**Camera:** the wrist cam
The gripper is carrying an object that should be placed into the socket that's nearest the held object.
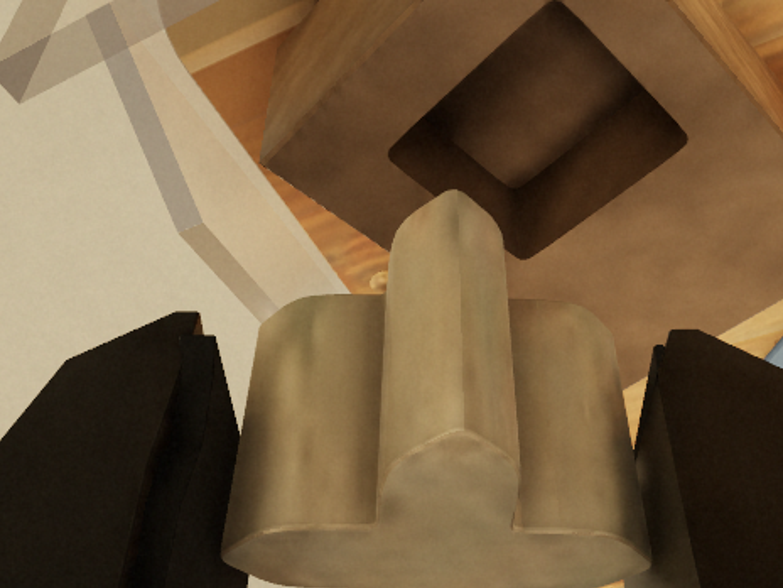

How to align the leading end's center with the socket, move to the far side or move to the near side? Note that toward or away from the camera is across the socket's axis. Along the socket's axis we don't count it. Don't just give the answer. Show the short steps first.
Leading end at (436,332), socket at (537,147)
Gap along the axis ≈ 28.6 mm
Pushed straight in, it lands at (429,148)
Its miss has a component of 13.3 px to the near side
Scale that way ≈ 7.33 px/mm
Offset = 13.3 / 7.33 = 1.8 mm
So: Far side
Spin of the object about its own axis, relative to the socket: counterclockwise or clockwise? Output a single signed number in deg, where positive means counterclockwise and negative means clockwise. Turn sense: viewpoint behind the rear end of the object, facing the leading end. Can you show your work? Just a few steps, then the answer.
Across its leading end, its midline runs from (344,388) to (545,265)
Matched to the socket, that would run from (351,392) to (538,259)
So it's rolled about 4° clockwise
So: -4
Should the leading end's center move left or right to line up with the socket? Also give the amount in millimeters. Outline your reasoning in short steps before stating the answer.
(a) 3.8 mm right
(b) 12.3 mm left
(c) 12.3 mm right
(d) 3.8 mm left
Leading end at (436,332), socket at (537,147)
Gap along the axis ≈ 28.6 mm
Pushed straight in, it lands at (429,148)
Its miss has a component of 107.0 px left
Scale that way ≈ 8.72 px/mm
Offset = 107.0 / 8.72 = 12.3 mm
So: c
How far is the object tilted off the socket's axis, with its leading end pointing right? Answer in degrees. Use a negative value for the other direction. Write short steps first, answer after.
Leading end at (436,332)
20 mm back along its center line: (437,513)
If it were straight, that would be at (443,515)
The difference has a component of 5.7 px left
At about 12.38 px/mm, that's 5.7 / 12.38 = 0.5 mm
Its rear end leans asin(0.5 / 20) = 1° that way, so its leading end points right
So: 1
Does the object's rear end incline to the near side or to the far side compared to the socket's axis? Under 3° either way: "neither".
neither
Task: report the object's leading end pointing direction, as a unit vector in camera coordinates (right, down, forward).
[0.00, -0.78, 0.63]
